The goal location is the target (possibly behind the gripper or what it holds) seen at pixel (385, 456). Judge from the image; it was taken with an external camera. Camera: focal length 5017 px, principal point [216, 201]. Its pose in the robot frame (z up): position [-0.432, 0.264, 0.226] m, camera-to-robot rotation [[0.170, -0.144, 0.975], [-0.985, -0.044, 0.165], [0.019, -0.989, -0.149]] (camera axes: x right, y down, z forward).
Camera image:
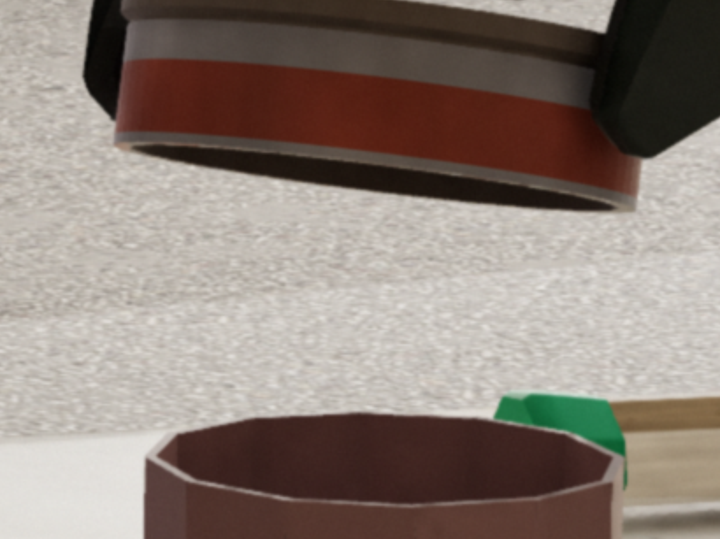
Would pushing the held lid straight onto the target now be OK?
Not yet. Tilt the held lid's upper end 6 degrees left and 11 degrees to the near side, pivoting on its bottom. Move the held lid 2 mm right and 7 mm to the near side. Then slide it straight on.
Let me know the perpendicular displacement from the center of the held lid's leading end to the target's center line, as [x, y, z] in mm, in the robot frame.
[-6.3, -3.2, 0.0]
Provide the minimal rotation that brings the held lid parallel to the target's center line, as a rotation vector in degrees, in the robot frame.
[-4, -12, 0]
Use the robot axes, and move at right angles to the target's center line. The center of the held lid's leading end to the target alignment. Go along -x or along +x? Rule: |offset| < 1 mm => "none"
-x
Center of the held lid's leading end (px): [373, 178]
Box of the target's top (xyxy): [147, 410, 621, 506]
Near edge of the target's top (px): [384, 506]
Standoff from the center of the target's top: 35 mm
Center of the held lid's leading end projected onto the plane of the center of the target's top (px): [367, 445]
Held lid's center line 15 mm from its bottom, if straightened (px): [376, 61]
